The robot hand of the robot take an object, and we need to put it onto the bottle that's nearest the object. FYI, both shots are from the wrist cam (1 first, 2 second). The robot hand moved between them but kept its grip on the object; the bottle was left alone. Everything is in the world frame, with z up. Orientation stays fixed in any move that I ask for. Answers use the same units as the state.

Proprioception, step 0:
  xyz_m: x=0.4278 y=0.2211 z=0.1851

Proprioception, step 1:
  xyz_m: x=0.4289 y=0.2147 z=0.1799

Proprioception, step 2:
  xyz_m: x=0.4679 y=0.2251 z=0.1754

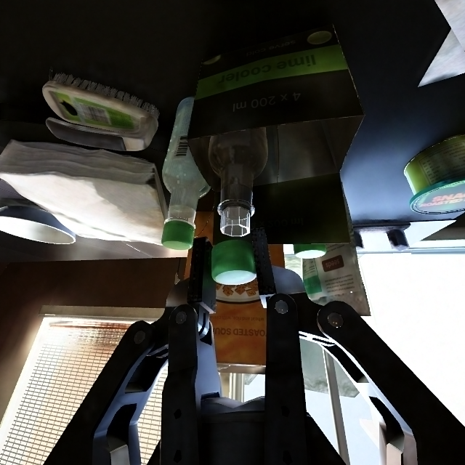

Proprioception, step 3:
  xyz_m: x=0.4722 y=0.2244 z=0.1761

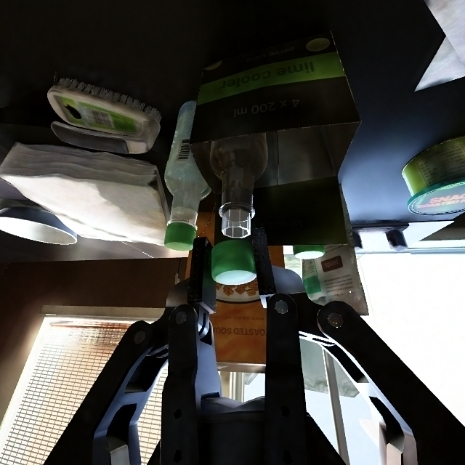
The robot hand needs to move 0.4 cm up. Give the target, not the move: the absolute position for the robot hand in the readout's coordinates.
x=0.4722 y=0.2244 z=0.1801
